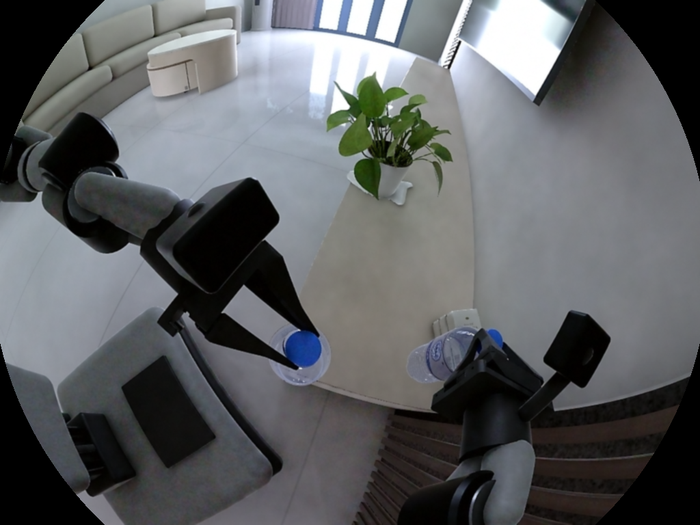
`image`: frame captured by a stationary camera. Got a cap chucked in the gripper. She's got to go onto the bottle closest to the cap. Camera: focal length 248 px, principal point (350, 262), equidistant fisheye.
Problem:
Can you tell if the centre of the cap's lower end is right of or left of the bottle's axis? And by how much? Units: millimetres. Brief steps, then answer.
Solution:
Lower end at (302, 350), bottle at (298, 344)
Gap along the axis ≈ 6.1 mm
Pushed straight on, it lands at (302, 351)
Its miss has a component of 4.2 px right
Scale that way ≈ 1.18 px/mm
Offset = 4.2 / 1.18 = 3.6 mm
Final answer: Right, 3.6 mm
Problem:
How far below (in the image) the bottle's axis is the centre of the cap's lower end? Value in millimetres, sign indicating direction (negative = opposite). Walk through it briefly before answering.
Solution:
Lower end at (302, 350), bottle at (298, 344)
Gap along the axis ≈ 6.1 mm
Pushed straight on, it lands at (302, 351)
Its miss has a component of 6.6 px down in the image
Scale that way ≈ 1.15 px/mm
Offset = 6.6 / 1.15 = 5.7 mm
Final answer: 5.7
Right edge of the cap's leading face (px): (320, 351)
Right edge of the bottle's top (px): (314, 345)
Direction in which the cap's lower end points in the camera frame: [-0.24, 0.46, 0.86]
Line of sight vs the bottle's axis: 10 degrees
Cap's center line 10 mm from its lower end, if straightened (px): (302, 348)
